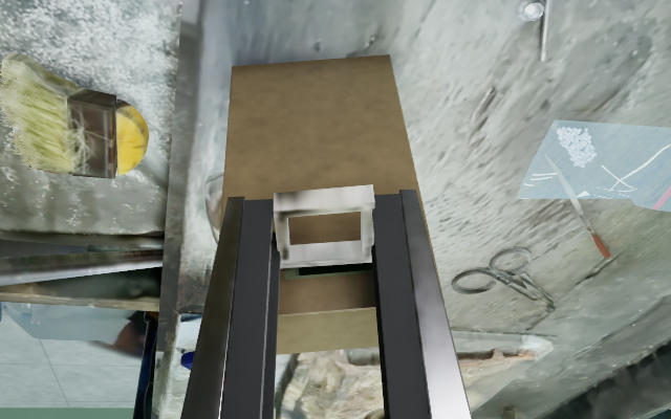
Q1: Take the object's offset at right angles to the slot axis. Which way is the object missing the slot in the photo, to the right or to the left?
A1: It's missing it to the left.
